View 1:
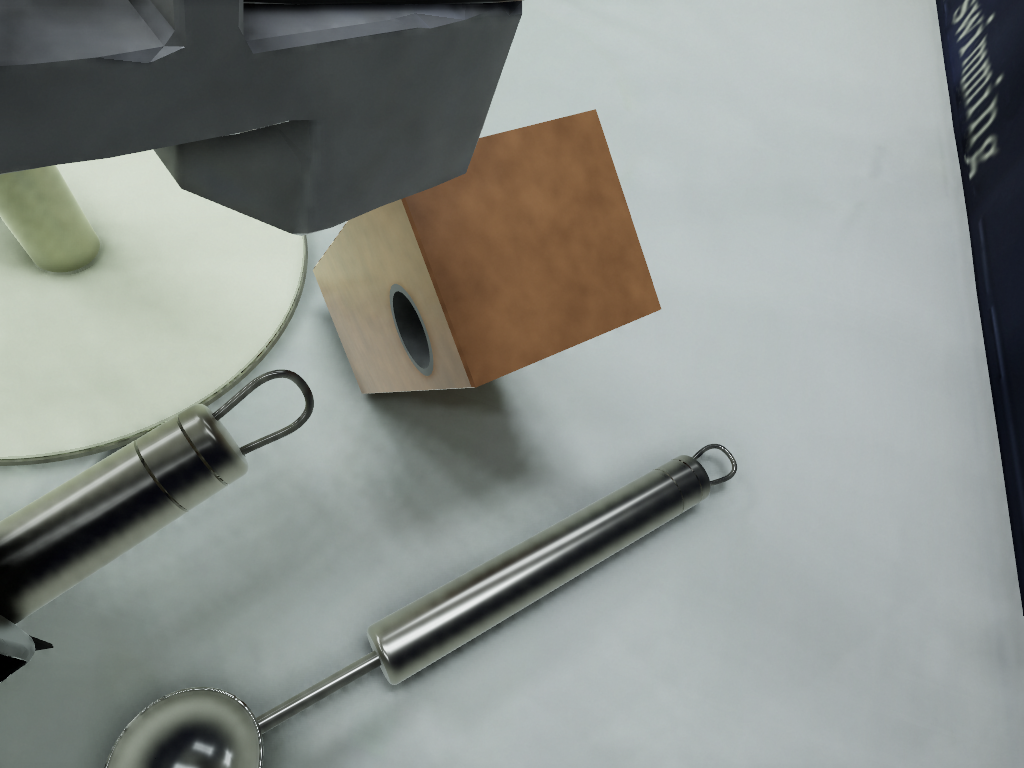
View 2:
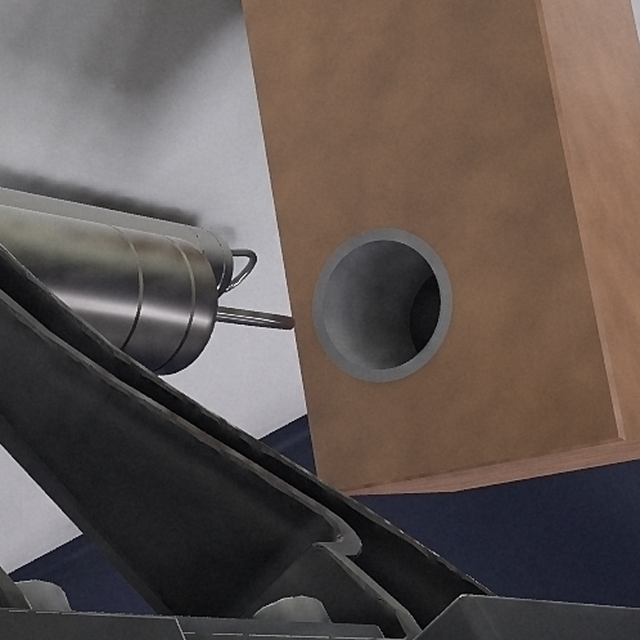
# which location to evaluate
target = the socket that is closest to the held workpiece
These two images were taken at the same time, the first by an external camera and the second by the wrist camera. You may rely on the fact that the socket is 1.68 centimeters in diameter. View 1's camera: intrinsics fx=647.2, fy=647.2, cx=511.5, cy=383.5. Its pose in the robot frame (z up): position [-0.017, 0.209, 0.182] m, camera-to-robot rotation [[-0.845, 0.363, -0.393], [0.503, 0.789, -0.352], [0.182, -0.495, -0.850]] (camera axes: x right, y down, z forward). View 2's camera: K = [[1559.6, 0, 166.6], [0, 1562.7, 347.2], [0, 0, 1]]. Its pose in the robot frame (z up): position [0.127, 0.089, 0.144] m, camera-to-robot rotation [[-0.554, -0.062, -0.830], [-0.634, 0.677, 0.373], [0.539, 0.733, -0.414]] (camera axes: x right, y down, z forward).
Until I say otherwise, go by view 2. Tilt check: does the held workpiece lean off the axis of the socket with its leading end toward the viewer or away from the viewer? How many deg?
toward, 13°
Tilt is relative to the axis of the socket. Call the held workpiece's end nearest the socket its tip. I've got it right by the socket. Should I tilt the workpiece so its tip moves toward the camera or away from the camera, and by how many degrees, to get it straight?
Tip away from the camera, 13°
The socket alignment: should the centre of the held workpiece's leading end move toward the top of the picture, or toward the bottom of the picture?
up
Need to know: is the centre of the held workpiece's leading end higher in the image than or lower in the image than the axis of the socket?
lower
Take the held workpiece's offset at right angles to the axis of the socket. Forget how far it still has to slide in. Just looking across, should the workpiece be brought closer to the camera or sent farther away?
closer
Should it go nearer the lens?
Yes
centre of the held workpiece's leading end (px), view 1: [307, 385]
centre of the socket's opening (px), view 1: [410, 330]
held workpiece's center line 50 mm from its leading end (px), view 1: [41, 551]
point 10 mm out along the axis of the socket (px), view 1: [365, 347]
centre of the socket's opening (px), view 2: [380, 304]
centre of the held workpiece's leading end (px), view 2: [275, 322]
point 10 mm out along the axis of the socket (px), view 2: [344, 297]
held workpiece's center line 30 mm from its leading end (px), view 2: [81, 293]
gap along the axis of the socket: 23.4 mm
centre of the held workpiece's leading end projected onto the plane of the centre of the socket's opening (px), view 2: [364, 335]
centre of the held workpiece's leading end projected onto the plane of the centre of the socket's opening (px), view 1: [420, 342]
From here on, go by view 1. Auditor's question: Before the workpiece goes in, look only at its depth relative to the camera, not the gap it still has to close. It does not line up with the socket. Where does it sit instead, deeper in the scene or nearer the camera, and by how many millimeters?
Nearer the camera, 3.4 mm
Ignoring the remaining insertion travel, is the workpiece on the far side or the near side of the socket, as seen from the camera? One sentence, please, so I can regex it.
It is on the near side.
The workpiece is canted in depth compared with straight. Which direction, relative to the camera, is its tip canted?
Toward the camera
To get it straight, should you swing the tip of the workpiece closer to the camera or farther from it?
farther
